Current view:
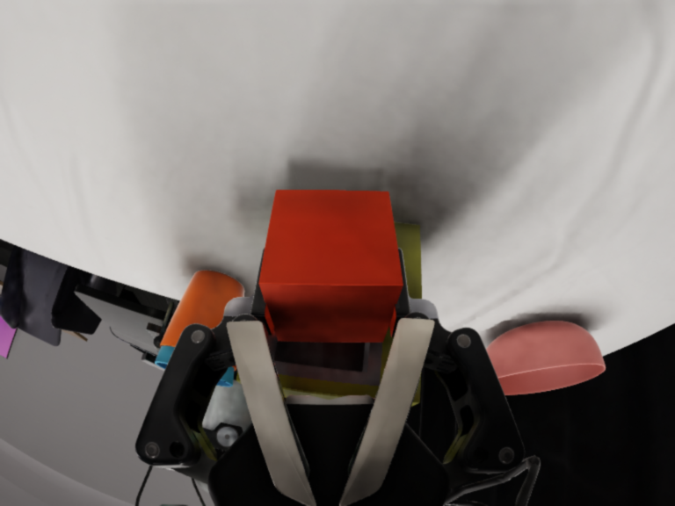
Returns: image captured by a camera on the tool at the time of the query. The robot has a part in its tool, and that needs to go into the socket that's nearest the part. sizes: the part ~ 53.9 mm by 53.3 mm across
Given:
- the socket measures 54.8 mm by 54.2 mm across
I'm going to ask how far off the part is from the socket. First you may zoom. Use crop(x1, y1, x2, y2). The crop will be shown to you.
crop(210, 210, 420, 420)
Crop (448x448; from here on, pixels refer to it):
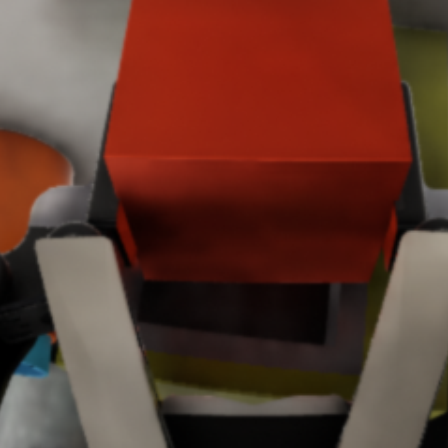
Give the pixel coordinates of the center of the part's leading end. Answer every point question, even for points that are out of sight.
(258, 187)
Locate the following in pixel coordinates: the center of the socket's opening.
(236, 230)
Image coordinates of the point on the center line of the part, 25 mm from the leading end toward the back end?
(258, 131)
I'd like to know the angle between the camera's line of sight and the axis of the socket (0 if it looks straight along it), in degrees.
21
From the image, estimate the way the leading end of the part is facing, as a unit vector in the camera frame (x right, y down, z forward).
[-0.02, 0.62, 0.78]
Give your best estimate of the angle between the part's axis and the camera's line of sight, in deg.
31
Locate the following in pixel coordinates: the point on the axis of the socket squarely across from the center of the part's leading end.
(236, 226)
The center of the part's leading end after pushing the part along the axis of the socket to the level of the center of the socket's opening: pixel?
(257, 192)
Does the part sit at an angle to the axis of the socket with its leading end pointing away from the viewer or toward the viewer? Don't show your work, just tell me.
Toward
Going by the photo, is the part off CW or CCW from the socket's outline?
It's off 6° CCW.
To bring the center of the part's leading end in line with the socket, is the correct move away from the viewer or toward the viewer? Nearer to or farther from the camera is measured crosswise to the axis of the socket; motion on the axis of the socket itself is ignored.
Toward
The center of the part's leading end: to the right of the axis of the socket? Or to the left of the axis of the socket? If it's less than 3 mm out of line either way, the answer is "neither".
Right
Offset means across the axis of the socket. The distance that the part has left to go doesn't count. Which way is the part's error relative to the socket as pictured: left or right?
Right
